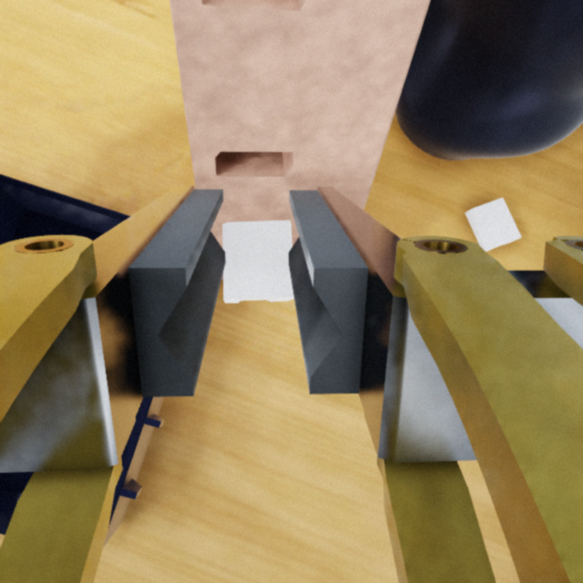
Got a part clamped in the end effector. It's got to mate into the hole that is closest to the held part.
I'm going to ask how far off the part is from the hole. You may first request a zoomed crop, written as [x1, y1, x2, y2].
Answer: [140, 130, 350, 340]
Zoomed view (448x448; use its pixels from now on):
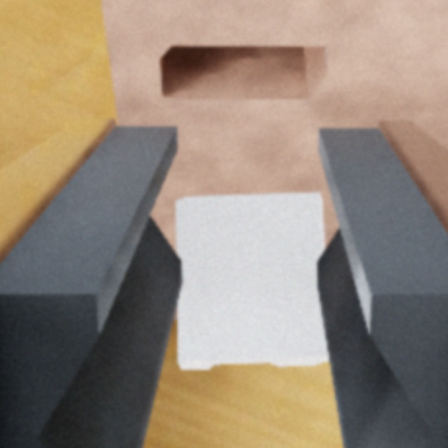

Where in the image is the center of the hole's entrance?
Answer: (244, 73)

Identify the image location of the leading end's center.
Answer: (250, 202)

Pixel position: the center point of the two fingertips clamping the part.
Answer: (248, 209)

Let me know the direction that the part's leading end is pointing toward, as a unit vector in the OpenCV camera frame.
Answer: [-0.04, -0.98, 0.21]

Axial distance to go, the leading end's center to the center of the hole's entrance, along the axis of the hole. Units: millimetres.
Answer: 23.3 mm

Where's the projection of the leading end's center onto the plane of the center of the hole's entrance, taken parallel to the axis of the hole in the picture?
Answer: (243, 74)

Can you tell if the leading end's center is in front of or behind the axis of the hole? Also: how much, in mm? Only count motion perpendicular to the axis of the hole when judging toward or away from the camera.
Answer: 0.2 mm behind

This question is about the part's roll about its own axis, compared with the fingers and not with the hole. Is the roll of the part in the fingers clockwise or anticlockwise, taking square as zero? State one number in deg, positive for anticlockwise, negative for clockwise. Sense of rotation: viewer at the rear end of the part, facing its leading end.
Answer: 2

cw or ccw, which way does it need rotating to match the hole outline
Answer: cw

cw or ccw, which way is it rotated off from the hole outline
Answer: ccw

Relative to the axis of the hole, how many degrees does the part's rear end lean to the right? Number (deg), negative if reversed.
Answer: -1

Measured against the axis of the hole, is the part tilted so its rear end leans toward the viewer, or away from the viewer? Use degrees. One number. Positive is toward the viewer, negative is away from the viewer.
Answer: -17

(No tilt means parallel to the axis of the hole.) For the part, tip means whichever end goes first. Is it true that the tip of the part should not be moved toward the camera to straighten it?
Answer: Yes
